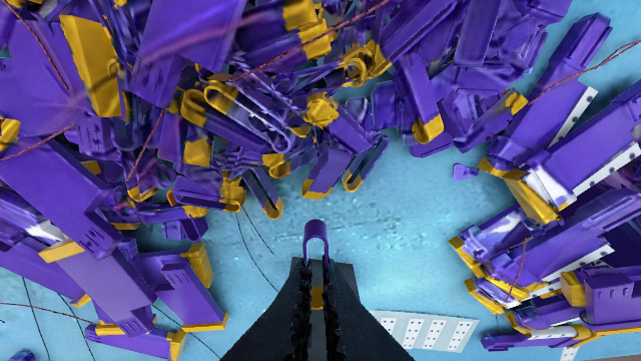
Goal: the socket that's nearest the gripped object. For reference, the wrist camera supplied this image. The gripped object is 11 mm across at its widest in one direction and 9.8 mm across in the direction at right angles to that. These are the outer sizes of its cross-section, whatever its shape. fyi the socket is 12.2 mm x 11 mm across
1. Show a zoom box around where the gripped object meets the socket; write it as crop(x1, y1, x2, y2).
crop(230, 181, 410, 361)
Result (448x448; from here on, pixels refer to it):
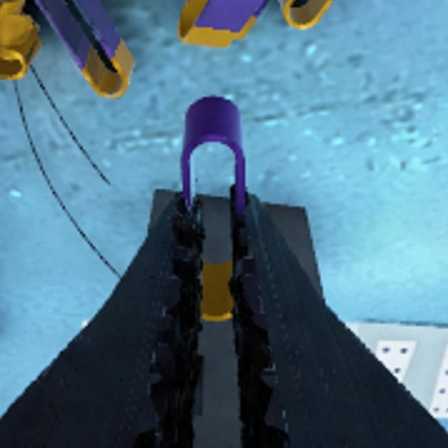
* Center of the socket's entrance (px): x=178, y=381
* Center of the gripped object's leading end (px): x=216, y=294
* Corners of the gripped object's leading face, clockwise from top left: x=198, y=269, x=233, y=268, x=235, y=321, x=196, y=322
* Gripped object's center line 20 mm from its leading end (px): x=214, y=211
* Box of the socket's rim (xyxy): [148, 350, 204, 415]
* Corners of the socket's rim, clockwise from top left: x=155, y=350, x=204, y=355, x=202, y=415, x=148, y=410
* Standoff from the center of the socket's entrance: 31.0 mm
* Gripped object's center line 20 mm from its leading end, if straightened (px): x=235, y=213
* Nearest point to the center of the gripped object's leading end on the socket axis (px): x=201, y=278
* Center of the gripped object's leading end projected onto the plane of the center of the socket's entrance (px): x=191, y=397

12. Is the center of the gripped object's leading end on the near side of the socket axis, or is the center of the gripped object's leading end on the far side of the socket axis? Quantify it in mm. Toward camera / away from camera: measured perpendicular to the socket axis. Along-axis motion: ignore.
2.4 mm to the near side

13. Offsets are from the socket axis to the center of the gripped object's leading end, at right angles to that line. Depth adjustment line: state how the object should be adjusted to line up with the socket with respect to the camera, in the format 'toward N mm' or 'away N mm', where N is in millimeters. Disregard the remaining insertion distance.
away 2.4 mm

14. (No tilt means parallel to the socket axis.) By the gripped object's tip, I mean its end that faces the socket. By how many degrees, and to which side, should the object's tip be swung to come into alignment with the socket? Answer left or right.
10 degrees, left

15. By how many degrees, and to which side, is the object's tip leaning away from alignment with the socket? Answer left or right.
10 degrees, right
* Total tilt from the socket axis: 11°
